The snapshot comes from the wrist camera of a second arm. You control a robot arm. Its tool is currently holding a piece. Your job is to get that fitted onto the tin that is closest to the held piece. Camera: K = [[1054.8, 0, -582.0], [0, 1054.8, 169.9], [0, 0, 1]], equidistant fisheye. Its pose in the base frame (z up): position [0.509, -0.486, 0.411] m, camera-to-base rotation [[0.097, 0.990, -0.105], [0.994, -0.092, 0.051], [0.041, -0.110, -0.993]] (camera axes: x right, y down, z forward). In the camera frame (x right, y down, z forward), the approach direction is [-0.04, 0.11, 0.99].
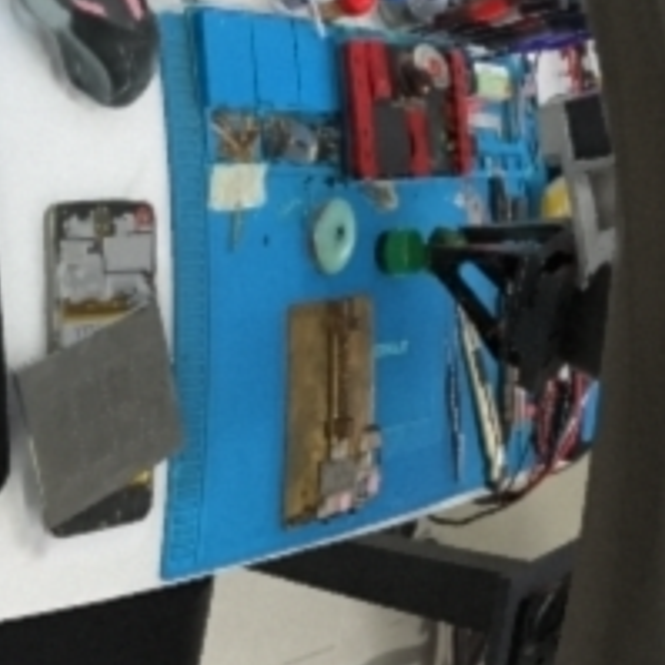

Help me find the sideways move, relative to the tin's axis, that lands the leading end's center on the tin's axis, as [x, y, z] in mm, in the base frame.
[-1.5, -9.3, 0.0]
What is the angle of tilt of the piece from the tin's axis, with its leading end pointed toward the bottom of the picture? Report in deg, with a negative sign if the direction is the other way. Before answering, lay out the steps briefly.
Leading end at [434, 250]
10 mm back along its center line: [447, 255]
If it were straight, that would be at [447, 249]
The difference has a component of 5.9 px toward the bottom of the picture
At about 1.79 px/mm, that's 5.9 / 1.79 = 3.3 mm
Its rear end leans asin(3.3 / 10) = 19° that way, so its leading end points toward the top of the picture
Answer: -19
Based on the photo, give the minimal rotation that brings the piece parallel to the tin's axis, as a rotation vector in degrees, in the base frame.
[2, -20, 0]
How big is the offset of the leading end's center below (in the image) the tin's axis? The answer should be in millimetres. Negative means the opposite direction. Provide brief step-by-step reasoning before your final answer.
Leading end at [434, 250], tin at [414, 250]
Gap along the axis ≈ 9.6 mm
Pushed straight on, it lands at [422, 251]
Its miss has a component of 1.1 px toward the bottom of the picture
Scale that way ≈ 1.76 px/mm
Offset = 1.1 / 1.76 = 0.6 mm
Answer: +0.6
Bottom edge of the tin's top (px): [415, 274]
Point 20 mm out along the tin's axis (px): [440, 248]
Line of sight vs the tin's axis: 56°
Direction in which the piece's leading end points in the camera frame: [-0.11, -0.22, 0.97]
